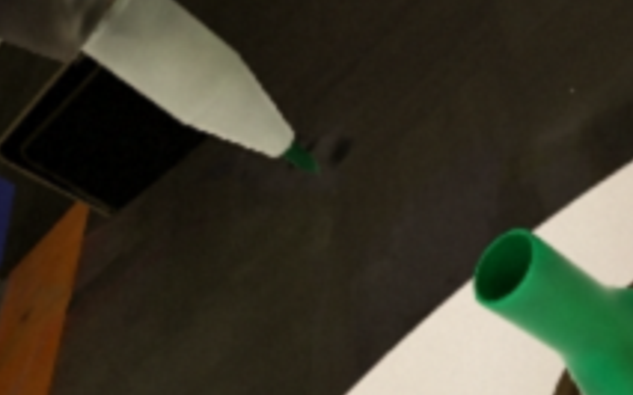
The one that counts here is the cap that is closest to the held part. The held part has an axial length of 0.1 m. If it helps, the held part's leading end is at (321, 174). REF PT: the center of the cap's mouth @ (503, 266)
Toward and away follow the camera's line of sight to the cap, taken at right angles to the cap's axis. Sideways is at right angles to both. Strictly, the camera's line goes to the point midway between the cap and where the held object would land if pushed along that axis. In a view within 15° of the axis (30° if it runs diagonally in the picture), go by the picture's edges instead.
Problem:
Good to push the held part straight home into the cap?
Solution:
Not yet. Tilt the held part's rear end 4 degrees toward the bottom of the picture, pivoting on its leading end. Shift the held part 2.7 mm toward the top of the picture and 2.0 mm further from the camera. Then push it straight in.
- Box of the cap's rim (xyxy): [475, 232, 533, 301]
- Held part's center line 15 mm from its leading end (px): (200, 80)
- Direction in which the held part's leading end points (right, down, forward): [0.64, 0.50, 0.58]
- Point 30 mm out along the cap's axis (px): (307, 132)

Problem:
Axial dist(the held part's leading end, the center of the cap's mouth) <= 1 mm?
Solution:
No
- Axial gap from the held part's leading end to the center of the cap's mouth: 27.0 mm
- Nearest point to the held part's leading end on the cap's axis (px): (329, 148)
